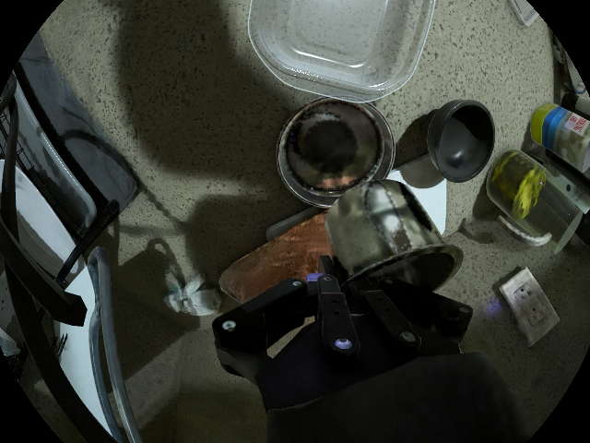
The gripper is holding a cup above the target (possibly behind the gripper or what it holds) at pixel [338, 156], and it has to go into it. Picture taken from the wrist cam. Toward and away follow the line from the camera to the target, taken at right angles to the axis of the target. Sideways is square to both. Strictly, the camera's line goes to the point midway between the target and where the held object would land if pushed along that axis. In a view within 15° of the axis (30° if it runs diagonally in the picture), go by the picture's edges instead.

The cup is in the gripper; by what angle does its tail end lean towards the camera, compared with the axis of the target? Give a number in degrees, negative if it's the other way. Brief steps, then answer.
If it were straight, the cup would be seen about 42° from end-on
It's seen about 49° from end-on
Its tail end leans 49 - 42 = 7° farther from the camera, so its leading end points closer to the camera
=> -7
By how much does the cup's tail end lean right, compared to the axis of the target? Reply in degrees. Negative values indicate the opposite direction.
-4
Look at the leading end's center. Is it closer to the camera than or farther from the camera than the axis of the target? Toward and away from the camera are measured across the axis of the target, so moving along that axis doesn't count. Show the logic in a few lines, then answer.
Leading end at [371, 216], target at [338, 156]
Gap along the axis ≈ 69.4 mm
Pushed straight in, it lands at [351, 181]
Its miss has a component of 27.4 px farther from the camera
Scale that way ≈ 0.79 px/mm
Offset = 27.4 / 0.79 = 34.7 mm
=> farther
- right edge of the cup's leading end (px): [413, 195]
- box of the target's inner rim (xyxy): [278, 97, 393, 206]
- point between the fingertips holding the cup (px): [328, 267]
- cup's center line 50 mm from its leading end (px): [389, 262]
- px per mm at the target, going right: 0.9
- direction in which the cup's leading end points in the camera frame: [-0.06, -0.71, 0.70]
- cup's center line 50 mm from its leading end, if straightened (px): [391, 256]
